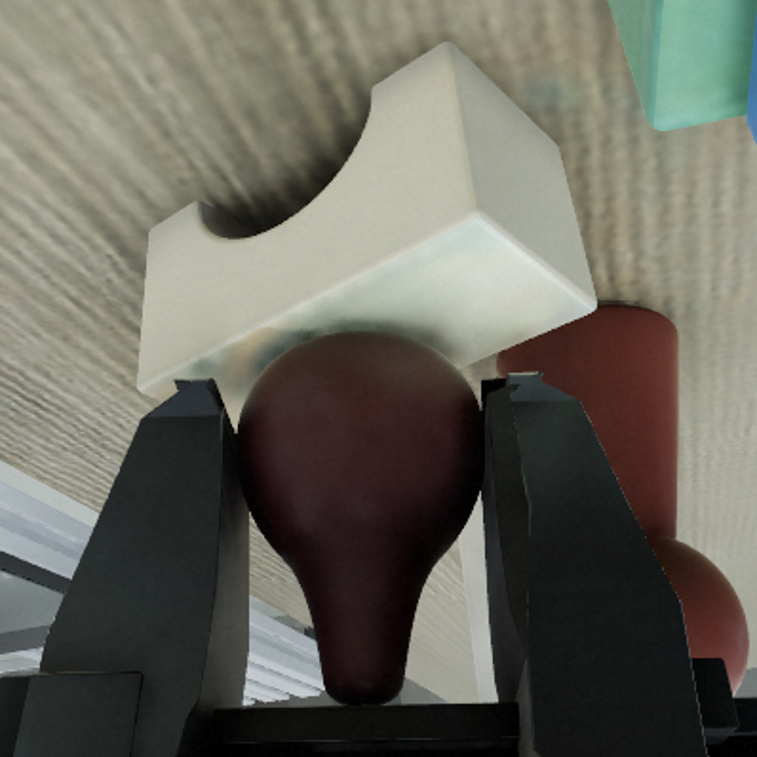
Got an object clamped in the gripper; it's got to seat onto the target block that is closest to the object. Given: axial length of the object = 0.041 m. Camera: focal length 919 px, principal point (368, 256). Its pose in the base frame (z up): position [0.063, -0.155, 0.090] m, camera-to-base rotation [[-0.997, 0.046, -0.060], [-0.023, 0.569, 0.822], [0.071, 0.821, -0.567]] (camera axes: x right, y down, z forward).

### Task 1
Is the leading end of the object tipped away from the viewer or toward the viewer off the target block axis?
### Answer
Away
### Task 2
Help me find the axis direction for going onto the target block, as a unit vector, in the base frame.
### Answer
[0.00, 0.00, -1.00]
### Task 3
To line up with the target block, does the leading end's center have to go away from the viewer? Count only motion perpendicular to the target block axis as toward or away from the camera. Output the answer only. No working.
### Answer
No
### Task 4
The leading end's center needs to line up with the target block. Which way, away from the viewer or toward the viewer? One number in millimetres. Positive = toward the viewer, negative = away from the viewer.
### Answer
3
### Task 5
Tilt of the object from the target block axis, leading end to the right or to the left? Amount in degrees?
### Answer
Right, 3°
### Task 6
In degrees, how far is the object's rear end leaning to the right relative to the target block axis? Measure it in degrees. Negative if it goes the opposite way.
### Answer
-3
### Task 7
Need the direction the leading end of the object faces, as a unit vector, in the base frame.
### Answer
[-0.06, 0.11, -0.99]
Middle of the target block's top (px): (358, 354)
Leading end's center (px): (360, 390)
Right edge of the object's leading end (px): (466, 386)
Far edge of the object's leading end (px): (363, 443)
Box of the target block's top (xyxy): [132, 215, 603, 448]
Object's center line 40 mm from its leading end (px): (363, 697)
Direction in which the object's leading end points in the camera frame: [-0.01, -0.75, 0.66]
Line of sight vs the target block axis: 61°
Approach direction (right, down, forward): [-0.07, -0.82, 0.57]
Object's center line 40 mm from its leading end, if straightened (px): (383, 705)
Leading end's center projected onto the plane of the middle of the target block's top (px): (358, 365)
